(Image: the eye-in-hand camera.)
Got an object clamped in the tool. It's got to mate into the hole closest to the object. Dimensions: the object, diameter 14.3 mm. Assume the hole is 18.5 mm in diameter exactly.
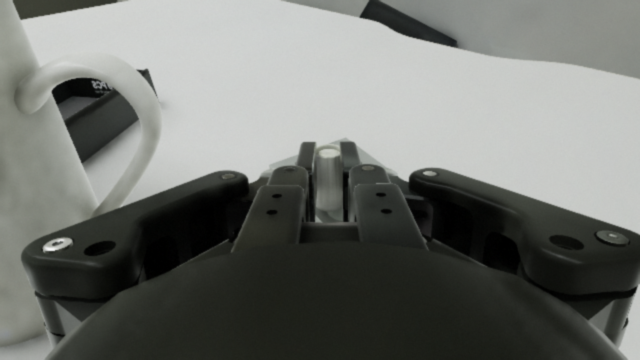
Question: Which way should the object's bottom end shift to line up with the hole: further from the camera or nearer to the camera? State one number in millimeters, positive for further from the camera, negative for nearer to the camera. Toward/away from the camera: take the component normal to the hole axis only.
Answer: -2.5
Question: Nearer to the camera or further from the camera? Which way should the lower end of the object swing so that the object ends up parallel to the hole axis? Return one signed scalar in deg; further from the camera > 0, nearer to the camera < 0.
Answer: 5.7
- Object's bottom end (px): [330, 203]
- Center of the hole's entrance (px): [345, 207]
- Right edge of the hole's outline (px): [365, 207]
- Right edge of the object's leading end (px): [345, 202]
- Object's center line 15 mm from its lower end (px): [329, 175]
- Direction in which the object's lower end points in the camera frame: [0.04, 0.85, 0.52]
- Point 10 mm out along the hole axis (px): [345, 190]
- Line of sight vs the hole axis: 48.8°
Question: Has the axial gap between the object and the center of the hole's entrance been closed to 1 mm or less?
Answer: Yes
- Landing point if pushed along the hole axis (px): [330, 204]
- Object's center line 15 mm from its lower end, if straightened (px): [329, 177]
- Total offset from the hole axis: 7.6 mm
